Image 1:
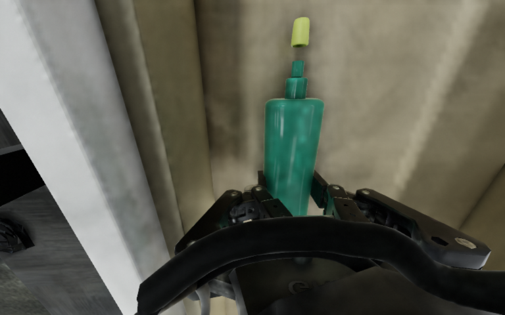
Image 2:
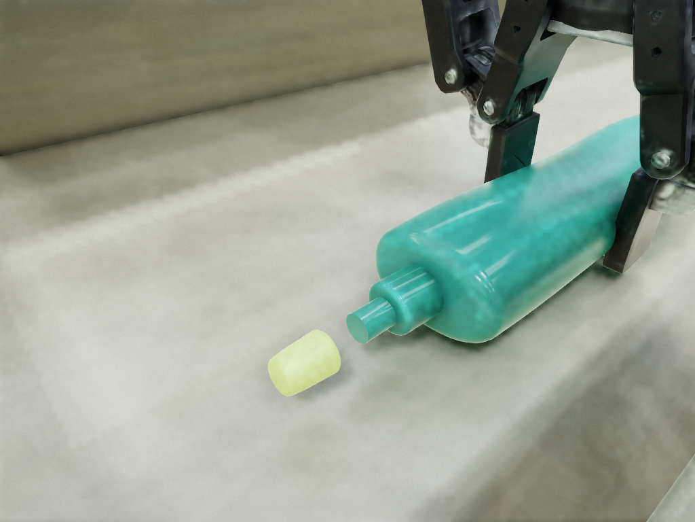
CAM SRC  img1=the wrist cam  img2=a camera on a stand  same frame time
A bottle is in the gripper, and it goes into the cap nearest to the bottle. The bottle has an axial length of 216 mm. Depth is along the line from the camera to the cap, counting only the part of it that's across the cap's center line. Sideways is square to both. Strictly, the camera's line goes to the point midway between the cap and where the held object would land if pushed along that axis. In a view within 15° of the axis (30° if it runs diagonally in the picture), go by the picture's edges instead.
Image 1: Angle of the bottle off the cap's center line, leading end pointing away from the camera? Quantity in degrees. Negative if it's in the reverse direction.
+1

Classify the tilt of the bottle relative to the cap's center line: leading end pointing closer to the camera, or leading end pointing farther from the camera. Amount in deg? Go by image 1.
Farther, 1°

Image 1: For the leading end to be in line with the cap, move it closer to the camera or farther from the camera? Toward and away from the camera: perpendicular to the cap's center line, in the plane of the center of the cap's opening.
Farther

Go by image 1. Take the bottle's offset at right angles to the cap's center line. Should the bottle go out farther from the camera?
Yes
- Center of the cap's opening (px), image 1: (299,45)
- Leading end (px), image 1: (298,61)
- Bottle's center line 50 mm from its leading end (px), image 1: (292,129)
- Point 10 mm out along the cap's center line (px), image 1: (297,62)
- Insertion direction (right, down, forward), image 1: [-0.01, -0.91, -0.41]
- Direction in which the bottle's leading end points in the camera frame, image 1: [-0.01, -0.92, -0.39]
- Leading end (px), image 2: (357,328)
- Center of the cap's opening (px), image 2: (327,350)
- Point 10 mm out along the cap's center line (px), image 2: (356,332)
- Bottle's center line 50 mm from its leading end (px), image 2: (475,257)
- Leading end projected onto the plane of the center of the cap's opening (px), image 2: (327,345)
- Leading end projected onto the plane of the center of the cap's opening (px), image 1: (299,45)

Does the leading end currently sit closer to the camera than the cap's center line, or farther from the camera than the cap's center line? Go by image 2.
Closer

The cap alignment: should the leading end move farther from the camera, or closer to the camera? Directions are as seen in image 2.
Farther

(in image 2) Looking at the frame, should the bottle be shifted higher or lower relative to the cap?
Lower
